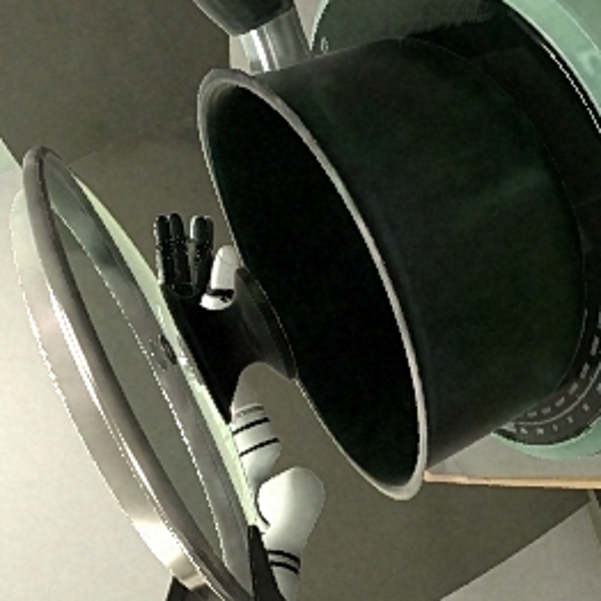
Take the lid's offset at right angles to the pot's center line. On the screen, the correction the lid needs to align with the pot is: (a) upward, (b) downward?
(a) upward

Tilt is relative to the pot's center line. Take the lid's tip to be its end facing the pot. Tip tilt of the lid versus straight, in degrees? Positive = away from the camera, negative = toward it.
-3°

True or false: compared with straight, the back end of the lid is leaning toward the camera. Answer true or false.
false

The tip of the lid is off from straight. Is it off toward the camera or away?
toward
